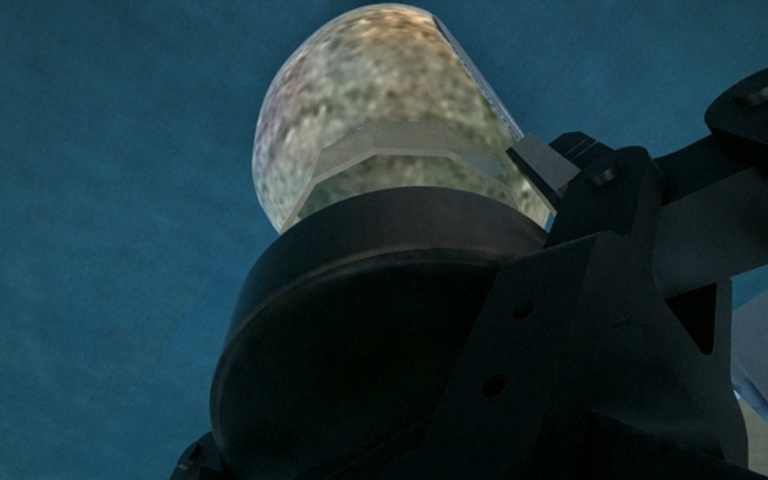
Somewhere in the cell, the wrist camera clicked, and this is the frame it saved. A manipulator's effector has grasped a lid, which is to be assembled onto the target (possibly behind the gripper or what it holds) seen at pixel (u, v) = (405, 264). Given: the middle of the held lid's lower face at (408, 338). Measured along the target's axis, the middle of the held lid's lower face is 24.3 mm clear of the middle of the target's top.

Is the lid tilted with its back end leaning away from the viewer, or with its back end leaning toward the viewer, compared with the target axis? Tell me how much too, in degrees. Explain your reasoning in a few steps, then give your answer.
Leading end at (408, 338)
10 mm back along its center line: (414, 377)
If it were straight, that would be at (408, 378)
The difference has a component of 0.7 px toward the viewer
At about 4.0 px/mm, that's 0.7 / 4.0 = 0.2 mm
Its back end leans asin(0.2 / 10) = 1° that way, so its leading end points away from the viewer
Answer: Toward, 1 degree
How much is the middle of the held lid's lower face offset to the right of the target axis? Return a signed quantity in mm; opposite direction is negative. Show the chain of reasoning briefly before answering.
Leading end at (408, 338), target at (405, 264)
Gap along the axis ≈ 24.3 mm
Pushed straight on, it lands at (406, 265)
Its miss has a component of 1.7 px to the right
Scale that way ≈ 4.29 px/mm
Offset = 1.7 / 4.29 = 0.4 mm
Answer: 0.4
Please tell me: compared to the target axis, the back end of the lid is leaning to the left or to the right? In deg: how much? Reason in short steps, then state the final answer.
Leading end at (408, 338)
10 mm back along its center line: (414, 377)
If it were straight, that would be at (408, 378)
The difference has a component of 5.3 px to the right
At about 5.72 px/mm, that's 5.3 / 5.72 = 0.9 mm
Its back end leans asin(0.9 / 10) = 5° that way, so its leading end points to the left
Answer: Right, 5 degrees
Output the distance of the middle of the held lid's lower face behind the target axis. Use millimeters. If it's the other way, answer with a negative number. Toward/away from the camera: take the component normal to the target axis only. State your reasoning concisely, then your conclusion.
Leading end at (408, 338), target at (405, 264)
Gap along the axis ≈ 24.3 mm
Pushed straight on, it lands at (406, 265)
Its miss has a component of 0.8 px away from the viewer
Scale that way ≈ 3.52 px/mm
Offset = 0.8 / 3.52 = 0.2 mm
Answer: 0.2
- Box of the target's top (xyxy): [280, 148, 530, 354]
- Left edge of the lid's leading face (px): (236, 350)
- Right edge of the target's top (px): (531, 262)
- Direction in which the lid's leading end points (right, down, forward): [-0.06, -0.51, 0.85]
